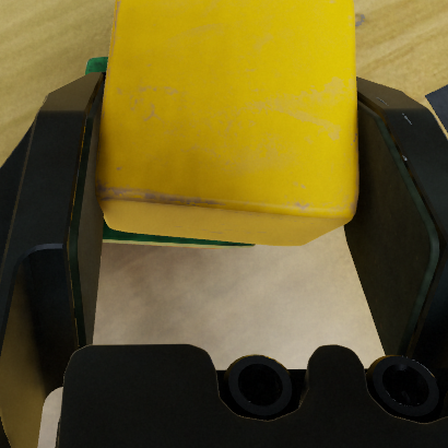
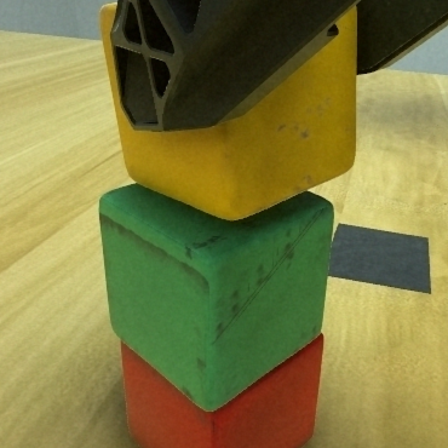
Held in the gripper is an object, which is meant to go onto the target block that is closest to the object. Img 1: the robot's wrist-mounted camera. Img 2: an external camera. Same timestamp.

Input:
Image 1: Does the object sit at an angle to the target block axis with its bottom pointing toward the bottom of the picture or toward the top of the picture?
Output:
down
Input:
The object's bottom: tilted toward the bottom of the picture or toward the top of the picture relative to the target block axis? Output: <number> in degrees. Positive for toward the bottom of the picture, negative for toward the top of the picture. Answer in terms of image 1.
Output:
6
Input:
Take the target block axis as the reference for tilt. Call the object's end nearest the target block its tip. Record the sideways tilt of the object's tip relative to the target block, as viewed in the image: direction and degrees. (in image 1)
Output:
Right, 3°
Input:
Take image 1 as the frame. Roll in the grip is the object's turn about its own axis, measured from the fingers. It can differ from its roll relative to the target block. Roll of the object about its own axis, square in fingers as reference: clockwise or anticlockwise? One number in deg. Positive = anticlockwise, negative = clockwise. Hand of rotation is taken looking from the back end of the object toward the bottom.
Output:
-6
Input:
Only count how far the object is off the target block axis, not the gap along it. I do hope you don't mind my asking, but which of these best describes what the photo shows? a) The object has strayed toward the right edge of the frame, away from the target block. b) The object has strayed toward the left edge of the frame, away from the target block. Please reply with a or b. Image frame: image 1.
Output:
a
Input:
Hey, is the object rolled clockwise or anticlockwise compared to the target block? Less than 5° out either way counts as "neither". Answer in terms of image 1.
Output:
neither
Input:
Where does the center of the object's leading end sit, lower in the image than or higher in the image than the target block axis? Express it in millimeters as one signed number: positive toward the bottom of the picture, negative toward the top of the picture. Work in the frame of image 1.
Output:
-0.3
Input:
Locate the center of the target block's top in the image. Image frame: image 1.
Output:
(171, 147)
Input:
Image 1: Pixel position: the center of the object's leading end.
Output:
(209, 144)
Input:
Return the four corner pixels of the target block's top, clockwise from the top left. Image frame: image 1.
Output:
(85, 53), (262, 64), (262, 248), (70, 238)
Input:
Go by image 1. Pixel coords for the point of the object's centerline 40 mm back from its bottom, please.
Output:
(232, 80)
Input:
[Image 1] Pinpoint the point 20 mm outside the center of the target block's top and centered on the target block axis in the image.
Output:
(180, 131)
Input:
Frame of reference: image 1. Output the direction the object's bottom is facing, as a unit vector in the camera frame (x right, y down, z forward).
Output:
[-0.01, 0.36, 0.93]
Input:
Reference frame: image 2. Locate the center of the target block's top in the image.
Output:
(218, 196)
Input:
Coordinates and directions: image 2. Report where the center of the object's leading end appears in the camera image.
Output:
(242, 175)
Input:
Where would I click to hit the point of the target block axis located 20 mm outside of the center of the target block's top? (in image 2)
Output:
(219, 112)
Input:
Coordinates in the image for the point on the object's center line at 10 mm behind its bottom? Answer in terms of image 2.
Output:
(238, 135)
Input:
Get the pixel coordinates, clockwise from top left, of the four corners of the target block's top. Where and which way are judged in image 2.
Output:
(93, 192), (225, 155), (339, 200), (208, 260)
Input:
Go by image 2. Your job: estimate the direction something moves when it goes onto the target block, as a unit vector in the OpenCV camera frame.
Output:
[-0.07, 0.90, 0.42]
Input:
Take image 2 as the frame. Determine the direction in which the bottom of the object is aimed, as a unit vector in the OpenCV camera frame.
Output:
[0.04, 0.91, 0.40]
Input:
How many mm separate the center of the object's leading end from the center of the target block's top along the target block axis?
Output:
3.0 mm
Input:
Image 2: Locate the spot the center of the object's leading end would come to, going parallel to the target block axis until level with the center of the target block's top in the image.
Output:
(241, 187)
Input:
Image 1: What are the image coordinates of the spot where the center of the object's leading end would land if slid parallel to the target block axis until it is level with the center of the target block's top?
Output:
(207, 146)
